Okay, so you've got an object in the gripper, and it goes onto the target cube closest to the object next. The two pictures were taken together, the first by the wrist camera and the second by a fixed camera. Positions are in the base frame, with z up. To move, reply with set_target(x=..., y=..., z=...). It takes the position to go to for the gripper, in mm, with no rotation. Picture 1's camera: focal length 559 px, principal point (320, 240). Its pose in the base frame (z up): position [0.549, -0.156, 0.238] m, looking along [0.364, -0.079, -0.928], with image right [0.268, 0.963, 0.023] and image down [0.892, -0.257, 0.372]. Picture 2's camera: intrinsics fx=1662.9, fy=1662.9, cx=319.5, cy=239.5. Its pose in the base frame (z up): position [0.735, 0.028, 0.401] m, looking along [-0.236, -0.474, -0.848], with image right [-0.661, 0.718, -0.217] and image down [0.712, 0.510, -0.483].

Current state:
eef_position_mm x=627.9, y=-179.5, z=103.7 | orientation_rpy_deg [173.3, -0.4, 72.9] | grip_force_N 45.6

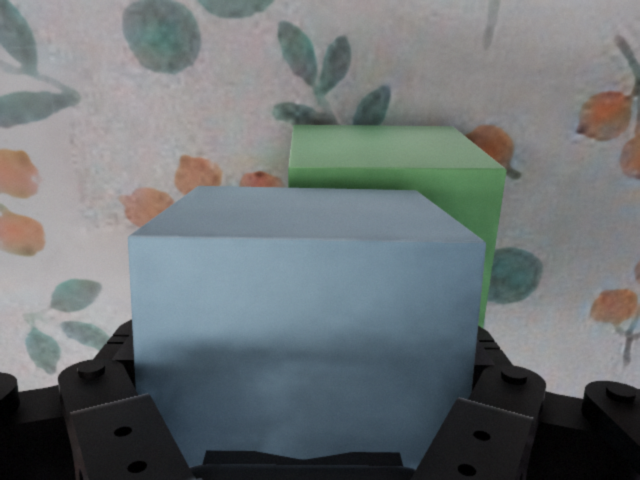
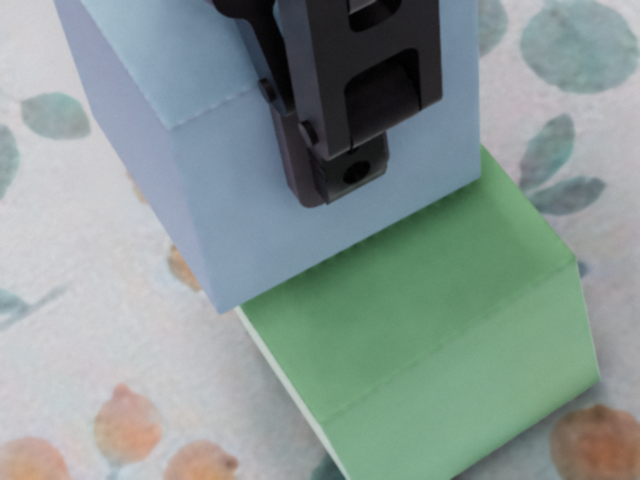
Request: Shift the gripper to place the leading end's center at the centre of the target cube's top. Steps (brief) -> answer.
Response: Now at x=627.9, y=-179.5, z=103.7
Move by x=3.0, y=29.3, z=-7.9
x: 627.9 + 3.0 = 630.9
y: -179.5 + 29.3 = -150.2
z: 103.7 - 7.9 = 95.8
Final answer: set_target(x=630.9, y=-150.2, z=95.8)
